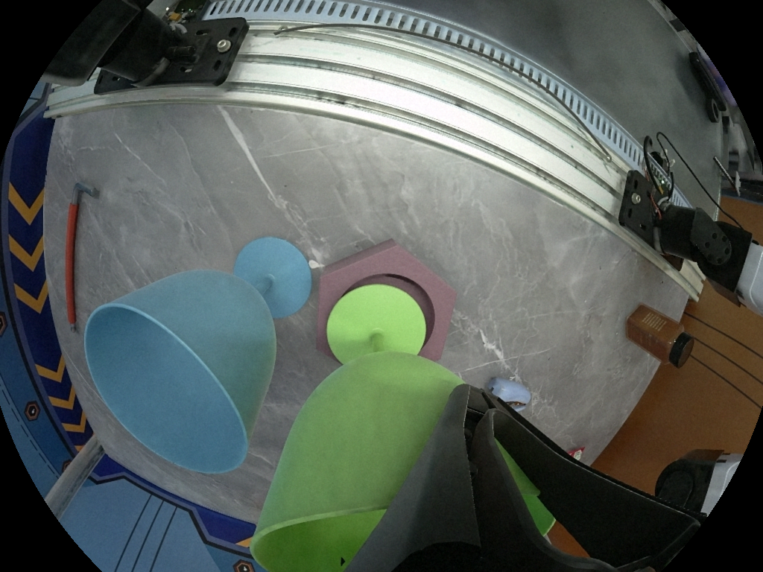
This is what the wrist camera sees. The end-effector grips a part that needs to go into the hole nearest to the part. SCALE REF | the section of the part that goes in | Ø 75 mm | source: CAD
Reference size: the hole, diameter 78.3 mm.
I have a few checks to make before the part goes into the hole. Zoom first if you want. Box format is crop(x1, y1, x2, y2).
crop(200, 212, 560, 572)
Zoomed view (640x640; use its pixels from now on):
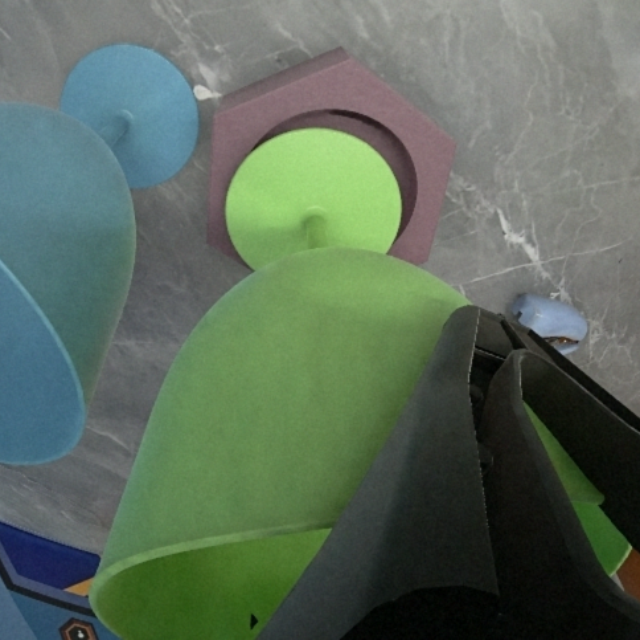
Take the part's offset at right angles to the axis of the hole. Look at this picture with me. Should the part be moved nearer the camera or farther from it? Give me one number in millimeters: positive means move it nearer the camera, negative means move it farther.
+4 mm
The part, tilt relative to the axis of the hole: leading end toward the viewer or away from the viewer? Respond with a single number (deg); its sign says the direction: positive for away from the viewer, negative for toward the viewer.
4
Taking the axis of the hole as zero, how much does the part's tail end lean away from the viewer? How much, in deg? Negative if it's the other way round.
-4
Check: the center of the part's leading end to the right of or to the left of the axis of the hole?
left
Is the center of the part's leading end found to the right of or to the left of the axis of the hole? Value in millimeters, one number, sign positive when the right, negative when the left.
-7
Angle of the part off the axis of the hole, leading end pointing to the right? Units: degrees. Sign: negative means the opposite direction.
-1
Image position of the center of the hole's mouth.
(329, 196)
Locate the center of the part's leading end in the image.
(313, 213)
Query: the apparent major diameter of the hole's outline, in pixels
179
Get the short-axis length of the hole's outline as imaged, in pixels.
161
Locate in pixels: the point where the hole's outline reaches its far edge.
(338, 270)
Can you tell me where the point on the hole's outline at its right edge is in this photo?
(417, 184)
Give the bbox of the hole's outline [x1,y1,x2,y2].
[238, 109, 417, 271]
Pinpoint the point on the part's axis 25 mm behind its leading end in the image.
(317, 239)
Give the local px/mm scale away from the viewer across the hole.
2.1
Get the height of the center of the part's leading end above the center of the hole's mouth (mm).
6
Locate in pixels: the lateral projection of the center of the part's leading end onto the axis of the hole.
(330, 202)
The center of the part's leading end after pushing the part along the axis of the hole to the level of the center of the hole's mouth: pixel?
(313, 207)
